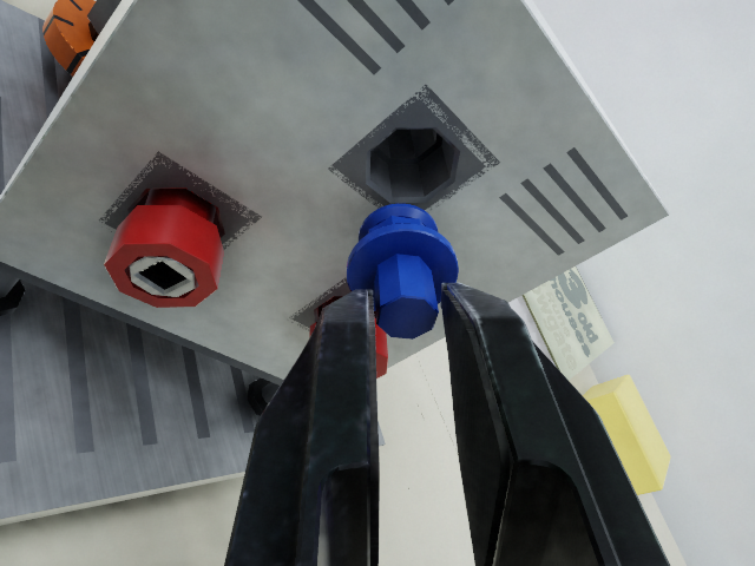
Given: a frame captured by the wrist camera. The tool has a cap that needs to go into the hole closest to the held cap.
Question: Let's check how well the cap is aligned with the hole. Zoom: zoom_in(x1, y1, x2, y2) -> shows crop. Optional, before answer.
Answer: zoom_in(160, 30, 550, 420)
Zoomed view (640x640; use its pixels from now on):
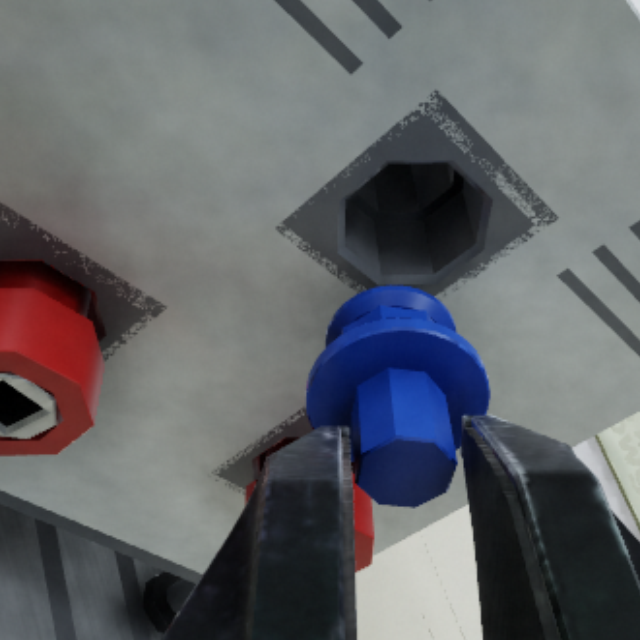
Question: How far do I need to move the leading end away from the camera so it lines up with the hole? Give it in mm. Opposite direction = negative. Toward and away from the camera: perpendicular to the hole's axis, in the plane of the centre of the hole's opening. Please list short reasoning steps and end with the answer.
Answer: Leading end at (390, 333), hole at (413, 224)
Gap along the axis ≈ 10.4 mm
Pushed straight in, it lands at (383, 284)
Its miss has a component of 53.3 px farther from the camera
Scale that way ≈ 5.52 px/mm
Offset = 53.3 / 5.52 = 9.7 mm
So: -9.7
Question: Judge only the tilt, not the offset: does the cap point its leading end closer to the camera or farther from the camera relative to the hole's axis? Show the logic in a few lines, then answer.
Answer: Leading end at (390, 333)
20 mm back along its center line: (400, 428)
If it were straight, that would be at (405, 446)
The difference has a component of 16.6 px closer to the camera
At about 5.1 px/mm, that's 16.6 / 5.1 = 3.3 mm
Its back end leans asin(3.3 / 20) = 9° that way, so its leading end points farther from the camera
So: Farther
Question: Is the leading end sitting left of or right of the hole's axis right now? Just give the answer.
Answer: Left
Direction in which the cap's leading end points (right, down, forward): [-0.04, -0.65, 0.76]
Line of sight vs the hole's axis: 38 deg
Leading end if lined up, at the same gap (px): (422, 274)
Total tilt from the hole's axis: 9 deg
